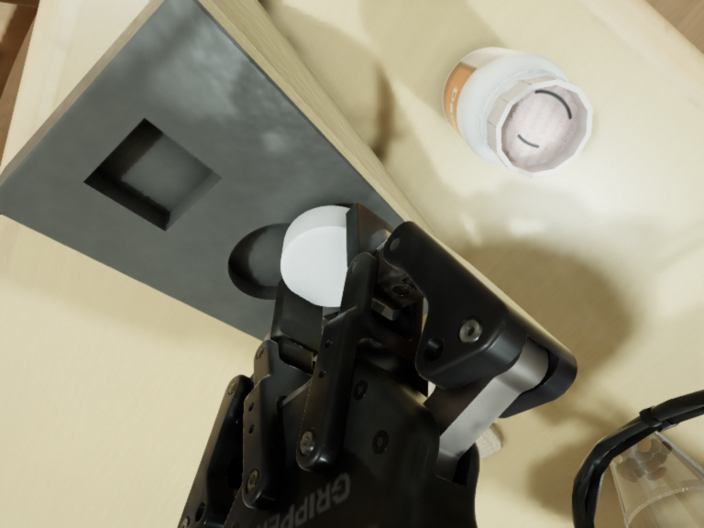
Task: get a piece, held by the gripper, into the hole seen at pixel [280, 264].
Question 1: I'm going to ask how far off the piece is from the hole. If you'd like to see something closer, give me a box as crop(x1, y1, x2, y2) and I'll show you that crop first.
crop(130, 90, 460, 420)
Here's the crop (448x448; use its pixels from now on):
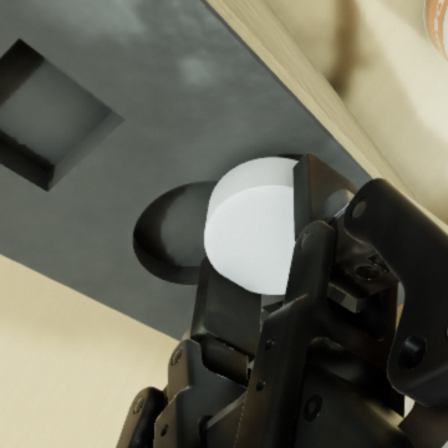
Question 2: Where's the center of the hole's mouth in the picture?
(203, 236)
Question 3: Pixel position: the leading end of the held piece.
(274, 214)
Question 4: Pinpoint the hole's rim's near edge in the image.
(183, 185)
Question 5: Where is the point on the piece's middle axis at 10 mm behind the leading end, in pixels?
(274, 231)
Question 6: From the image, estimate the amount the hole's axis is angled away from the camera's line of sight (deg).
42
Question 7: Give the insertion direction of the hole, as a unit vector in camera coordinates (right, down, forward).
[-0.28, -0.65, 0.70]
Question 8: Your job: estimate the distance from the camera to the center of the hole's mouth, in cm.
21.0 cm
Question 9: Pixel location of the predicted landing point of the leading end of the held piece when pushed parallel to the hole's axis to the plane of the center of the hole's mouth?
(269, 200)
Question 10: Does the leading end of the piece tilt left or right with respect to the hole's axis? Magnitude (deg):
14° right
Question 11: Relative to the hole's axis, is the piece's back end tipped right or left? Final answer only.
left
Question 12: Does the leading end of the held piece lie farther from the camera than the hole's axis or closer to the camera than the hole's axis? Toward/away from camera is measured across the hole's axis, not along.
closer
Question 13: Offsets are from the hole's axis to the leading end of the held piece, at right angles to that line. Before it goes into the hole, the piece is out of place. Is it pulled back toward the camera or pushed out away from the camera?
Pulled back
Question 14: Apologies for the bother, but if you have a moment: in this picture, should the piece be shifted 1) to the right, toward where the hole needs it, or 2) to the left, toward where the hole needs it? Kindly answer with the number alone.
2
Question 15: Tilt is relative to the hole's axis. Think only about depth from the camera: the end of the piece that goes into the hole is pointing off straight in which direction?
Away from the camera
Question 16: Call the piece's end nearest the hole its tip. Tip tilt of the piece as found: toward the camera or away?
As found, the tip is tilted 8° away from the camera.
